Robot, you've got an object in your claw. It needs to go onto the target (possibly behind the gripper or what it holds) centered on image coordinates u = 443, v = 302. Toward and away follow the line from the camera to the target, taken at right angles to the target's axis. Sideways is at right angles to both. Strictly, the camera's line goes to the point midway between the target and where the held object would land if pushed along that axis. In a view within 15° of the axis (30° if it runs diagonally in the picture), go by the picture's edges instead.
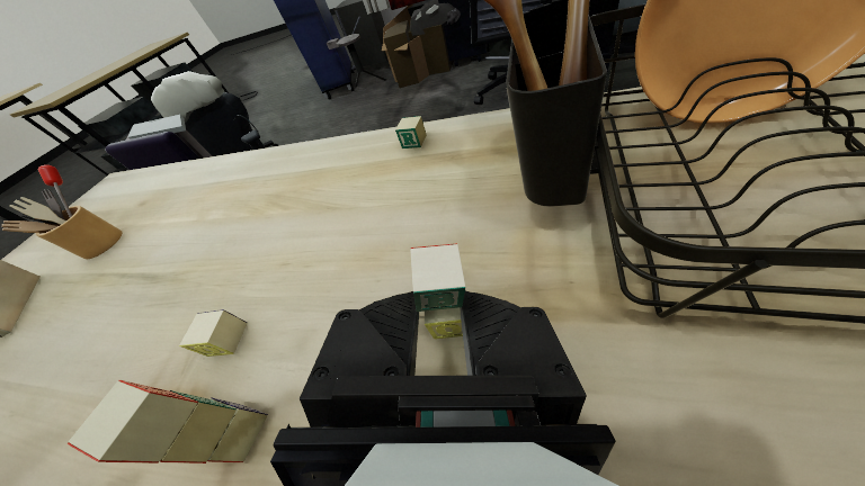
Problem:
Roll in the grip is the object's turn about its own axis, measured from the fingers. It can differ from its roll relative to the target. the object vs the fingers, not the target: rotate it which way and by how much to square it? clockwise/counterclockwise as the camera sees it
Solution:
clockwise, 5°
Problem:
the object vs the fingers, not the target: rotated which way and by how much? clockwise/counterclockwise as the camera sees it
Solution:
counterclockwise, 5°
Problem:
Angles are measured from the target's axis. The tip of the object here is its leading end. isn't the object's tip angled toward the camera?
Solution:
no
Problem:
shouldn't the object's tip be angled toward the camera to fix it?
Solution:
yes
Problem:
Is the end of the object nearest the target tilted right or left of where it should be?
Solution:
left
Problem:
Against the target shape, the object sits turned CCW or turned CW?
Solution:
CCW
